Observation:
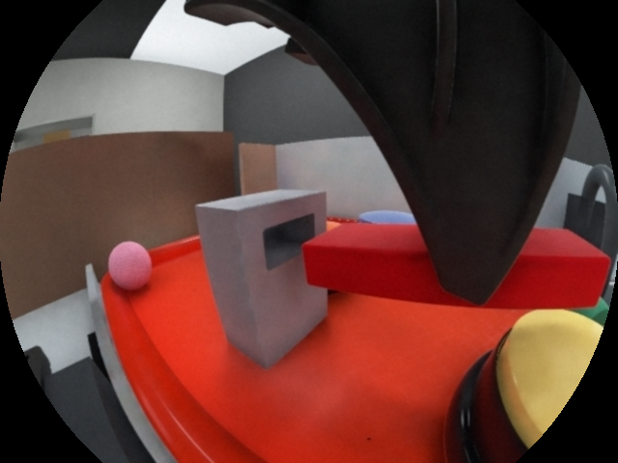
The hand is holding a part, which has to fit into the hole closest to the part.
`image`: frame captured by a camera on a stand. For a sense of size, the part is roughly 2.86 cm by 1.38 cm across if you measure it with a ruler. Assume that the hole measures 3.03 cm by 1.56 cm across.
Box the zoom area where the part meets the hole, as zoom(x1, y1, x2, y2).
zoom(220, 83, 600, 463)
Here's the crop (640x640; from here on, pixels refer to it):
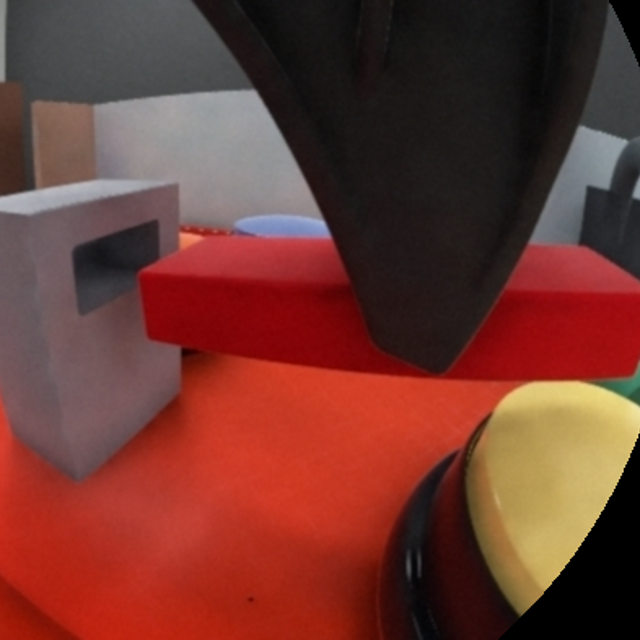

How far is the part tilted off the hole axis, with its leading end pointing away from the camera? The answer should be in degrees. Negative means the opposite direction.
1

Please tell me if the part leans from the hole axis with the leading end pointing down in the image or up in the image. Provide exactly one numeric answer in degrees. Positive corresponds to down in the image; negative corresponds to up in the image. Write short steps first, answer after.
Leading end at (178, 282)
50 mm back along its center line: (435, 299)
If it were straight, that would be at (430, 331)
The difference has a component of 32.5 px up in the image
At about 6.03 px/mm, that's 32.5 / 6.03 = 5.4 mm
Its tail end leans asin(5.4 / 50) = 6° that way, so its leading end points down in the image
Answer: 6

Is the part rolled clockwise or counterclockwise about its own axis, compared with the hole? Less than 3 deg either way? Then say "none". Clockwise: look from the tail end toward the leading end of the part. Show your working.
Across its leading end, its midline runs from (175, 249) to (181, 312)
Matched to the hole, that would run from (175, 249) to (181, 312)
So it's rolled about 0°
Answer: none

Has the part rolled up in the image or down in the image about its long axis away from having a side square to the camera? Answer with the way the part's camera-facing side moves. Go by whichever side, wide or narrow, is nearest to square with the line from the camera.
down

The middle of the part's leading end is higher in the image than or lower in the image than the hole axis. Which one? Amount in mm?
1.5 mm lower
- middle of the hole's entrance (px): (122, 263)
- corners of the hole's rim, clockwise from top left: (70, 247), (158, 218), (160, 274), (78, 318)
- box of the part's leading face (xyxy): [133, 234, 210, 342]
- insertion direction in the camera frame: [-0.81, -0.14, 0.57]
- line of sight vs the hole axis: 52 deg
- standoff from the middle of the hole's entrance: 15.1 mm
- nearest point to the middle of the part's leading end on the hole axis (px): (179, 274)
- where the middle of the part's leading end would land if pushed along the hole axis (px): (122, 269)
